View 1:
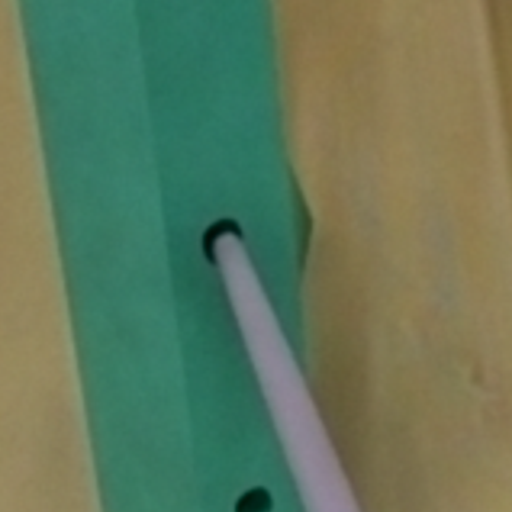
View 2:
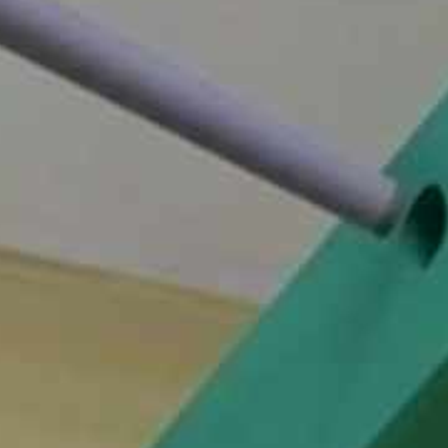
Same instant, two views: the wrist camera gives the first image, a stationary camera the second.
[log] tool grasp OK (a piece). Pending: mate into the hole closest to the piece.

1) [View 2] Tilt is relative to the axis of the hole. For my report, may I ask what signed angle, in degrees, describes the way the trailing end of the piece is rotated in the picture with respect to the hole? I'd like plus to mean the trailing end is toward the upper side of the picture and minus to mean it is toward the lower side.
+12.2°

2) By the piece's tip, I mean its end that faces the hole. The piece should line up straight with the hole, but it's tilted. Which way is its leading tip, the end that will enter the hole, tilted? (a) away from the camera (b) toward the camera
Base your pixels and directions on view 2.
b

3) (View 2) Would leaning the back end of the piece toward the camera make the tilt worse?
No
